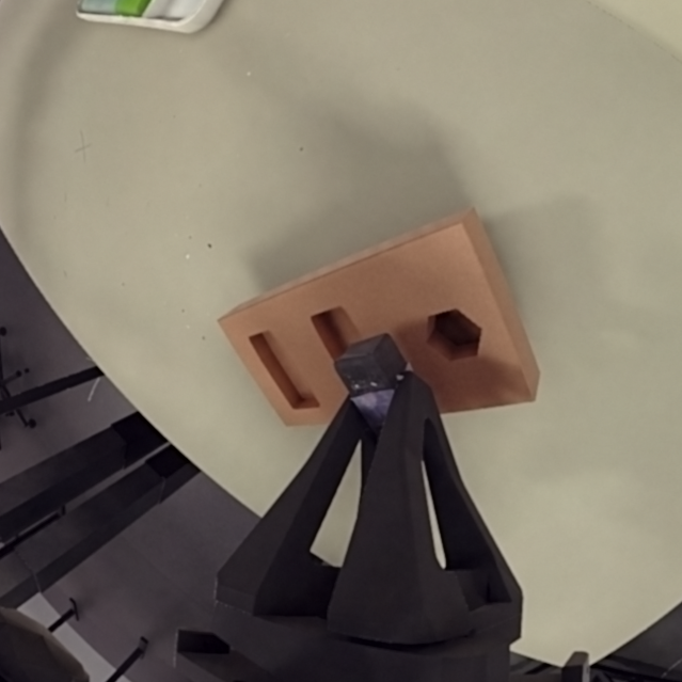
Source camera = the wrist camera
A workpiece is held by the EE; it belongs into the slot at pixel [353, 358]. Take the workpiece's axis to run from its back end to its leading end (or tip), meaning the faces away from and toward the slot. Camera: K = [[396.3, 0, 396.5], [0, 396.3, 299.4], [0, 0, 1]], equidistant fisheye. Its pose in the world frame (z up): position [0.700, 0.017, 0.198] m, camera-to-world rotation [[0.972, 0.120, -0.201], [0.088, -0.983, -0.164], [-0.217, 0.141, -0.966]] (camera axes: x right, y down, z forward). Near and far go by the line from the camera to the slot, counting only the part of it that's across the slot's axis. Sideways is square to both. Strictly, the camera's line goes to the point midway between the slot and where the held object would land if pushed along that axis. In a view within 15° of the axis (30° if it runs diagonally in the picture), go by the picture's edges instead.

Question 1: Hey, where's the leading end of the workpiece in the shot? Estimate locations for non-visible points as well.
[398, 385]
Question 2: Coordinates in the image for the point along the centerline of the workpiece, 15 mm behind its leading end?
[384, 414]
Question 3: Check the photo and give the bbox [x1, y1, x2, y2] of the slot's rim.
[311, 306, 396, 402]
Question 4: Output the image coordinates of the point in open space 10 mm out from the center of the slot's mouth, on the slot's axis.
[340, 372]
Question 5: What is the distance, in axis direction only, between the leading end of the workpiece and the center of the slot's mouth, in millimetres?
14.6 mm
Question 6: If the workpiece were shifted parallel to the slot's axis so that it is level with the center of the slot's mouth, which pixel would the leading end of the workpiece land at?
[414, 360]
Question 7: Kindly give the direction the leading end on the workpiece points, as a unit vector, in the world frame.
[0.07, 0.32, -0.95]
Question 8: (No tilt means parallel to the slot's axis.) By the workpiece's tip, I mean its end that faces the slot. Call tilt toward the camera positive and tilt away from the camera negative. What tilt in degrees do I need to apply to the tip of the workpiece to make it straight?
+4.3°
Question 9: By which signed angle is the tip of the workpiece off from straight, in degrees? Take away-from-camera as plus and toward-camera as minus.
+4.3°
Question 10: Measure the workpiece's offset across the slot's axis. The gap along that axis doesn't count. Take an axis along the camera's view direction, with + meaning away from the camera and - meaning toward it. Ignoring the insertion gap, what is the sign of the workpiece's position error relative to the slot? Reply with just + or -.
-
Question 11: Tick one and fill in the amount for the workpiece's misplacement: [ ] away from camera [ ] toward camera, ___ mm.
Toward camera, 18.2 mm
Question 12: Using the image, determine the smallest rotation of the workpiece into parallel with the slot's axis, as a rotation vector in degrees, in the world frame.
[2, -5, -2]
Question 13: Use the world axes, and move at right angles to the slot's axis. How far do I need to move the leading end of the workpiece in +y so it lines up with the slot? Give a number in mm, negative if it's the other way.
-4.8
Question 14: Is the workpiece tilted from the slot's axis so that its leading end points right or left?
left
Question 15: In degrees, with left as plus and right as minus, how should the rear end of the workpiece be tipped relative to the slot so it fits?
+3.7°
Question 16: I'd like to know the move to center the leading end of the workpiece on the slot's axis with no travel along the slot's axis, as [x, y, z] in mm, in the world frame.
[-25.2, -4.8, -6.3]
